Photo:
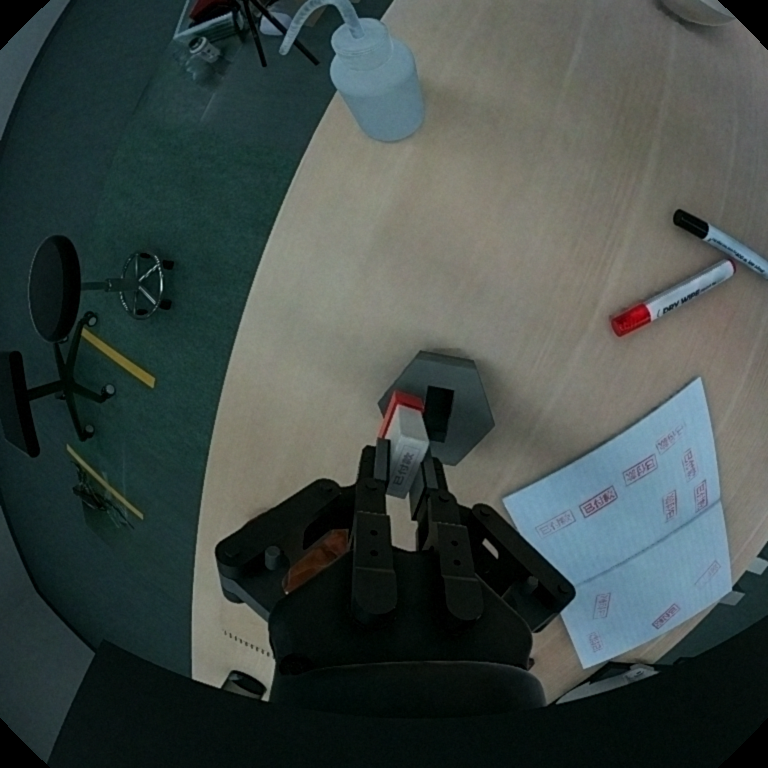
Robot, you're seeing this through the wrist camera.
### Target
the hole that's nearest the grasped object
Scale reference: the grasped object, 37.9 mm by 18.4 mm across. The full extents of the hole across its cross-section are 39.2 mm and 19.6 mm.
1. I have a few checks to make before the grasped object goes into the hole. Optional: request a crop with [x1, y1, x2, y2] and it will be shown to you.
[320, 360, 470, 510]
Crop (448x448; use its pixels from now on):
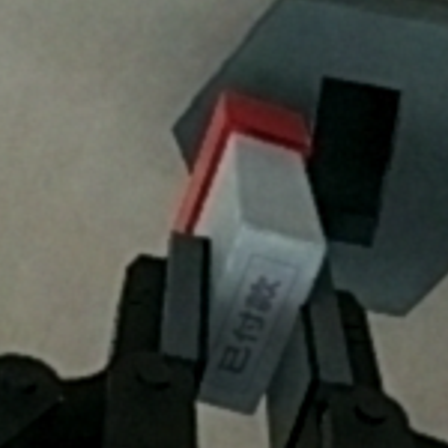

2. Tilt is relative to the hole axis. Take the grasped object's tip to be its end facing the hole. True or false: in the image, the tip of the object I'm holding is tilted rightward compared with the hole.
False

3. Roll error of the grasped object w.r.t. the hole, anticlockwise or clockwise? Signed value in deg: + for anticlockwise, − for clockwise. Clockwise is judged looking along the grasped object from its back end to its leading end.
-11

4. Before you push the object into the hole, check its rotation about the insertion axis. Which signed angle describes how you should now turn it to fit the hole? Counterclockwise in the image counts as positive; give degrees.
+11°

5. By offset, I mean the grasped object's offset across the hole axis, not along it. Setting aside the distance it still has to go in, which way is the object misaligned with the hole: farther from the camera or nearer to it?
Farther

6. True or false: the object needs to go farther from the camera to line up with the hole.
False

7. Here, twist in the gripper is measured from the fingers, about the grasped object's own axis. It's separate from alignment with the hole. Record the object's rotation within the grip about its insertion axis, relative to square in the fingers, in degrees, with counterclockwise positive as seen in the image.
-7°

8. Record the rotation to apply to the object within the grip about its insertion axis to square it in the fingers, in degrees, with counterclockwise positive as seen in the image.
+7°
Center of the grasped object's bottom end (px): (233, 179)
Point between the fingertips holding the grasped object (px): (237, 309)
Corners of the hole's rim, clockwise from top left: (320, 74), (406, 90), (372, 248), (291, 233)
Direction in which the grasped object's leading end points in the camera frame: [0.00, -0.27, 0.96]
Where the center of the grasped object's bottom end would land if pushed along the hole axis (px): (241, 161)
